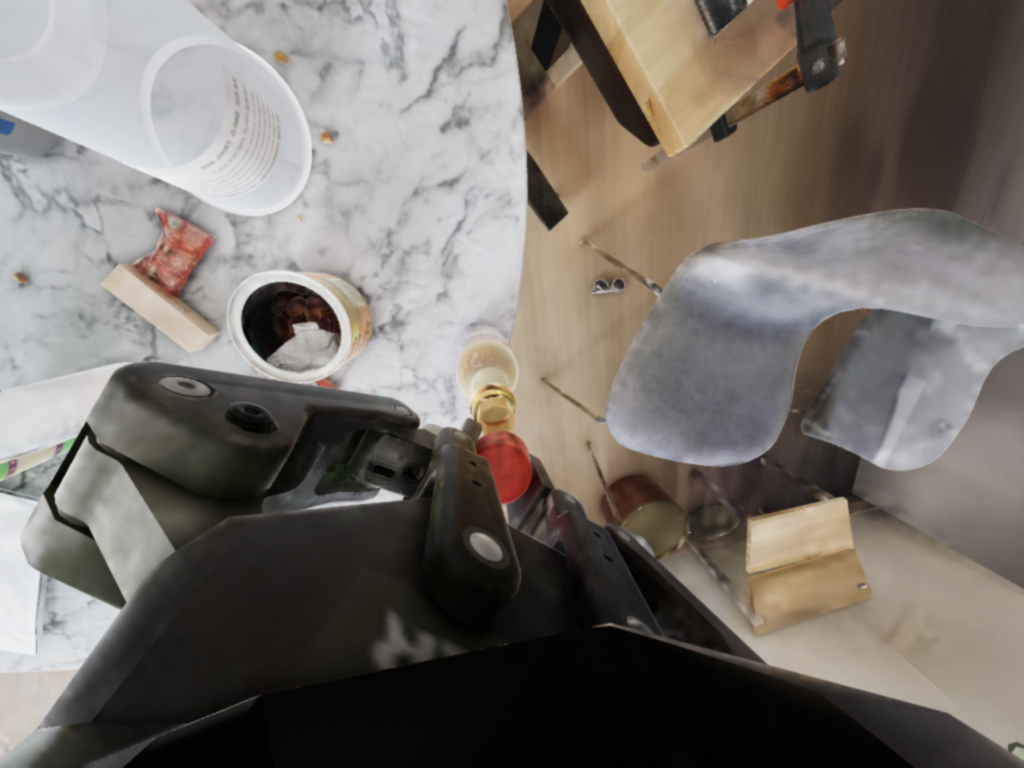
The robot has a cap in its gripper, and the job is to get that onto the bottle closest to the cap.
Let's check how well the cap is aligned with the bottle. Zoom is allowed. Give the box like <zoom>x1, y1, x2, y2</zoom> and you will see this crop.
<zoom>420, 350, 560, 490</zoom>
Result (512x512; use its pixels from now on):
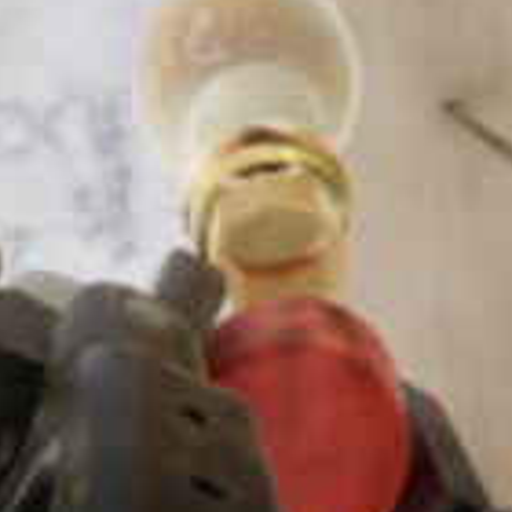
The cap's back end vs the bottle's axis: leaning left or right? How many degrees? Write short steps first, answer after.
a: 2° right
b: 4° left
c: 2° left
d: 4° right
Leading end at [291, 399]
10 mm back along its center line: [291, 442]
If it were straight, that would be at [300, 452]
The difference has a component of 7.0 px left
At about 9.76 px/mm, that's 7.0 / 9.76 = 0.7 mm
Its back end leans asin(0.7 / 10) = 4° that way, so its leading end points right
Answer: b
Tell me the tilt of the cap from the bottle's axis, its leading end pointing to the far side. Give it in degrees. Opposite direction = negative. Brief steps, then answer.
Leading end at [291, 399]
10 mm back along its center line: [291, 442]
If it were straight, that would be at [300, 452]
The difference has a component of 10.0 px to the near side
At about 8.3 px/mm, that's 10.0 / 8.3 = 1.2 mm
Its back end leans asin(1.2 / 10) = 7° that way, so its leading end points to the far side
Answer: 7
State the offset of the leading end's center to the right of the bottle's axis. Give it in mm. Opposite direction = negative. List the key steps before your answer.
Leading end at [291, 399], bottle at [279, 260]
Gap along the axis ≈ 34.0 mm
Pushed straight on, it lands at [269, 267]
Its miss has a component of 10.8 px left
Scale that way ≈ 7.19 px/mm
Offset = 10.8 / 7.19 = 1.5 mm
Answer: -1.5
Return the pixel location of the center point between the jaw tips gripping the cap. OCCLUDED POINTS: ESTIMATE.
[268, 390]
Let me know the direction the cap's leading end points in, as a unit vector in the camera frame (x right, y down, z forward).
[-0.04, -0.21, 0.98]
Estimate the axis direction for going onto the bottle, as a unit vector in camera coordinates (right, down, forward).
[-0.13, -0.31, 0.94]
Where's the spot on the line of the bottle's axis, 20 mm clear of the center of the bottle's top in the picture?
[292, 329]
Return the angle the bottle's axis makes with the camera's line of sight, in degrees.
25
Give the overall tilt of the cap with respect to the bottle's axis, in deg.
8
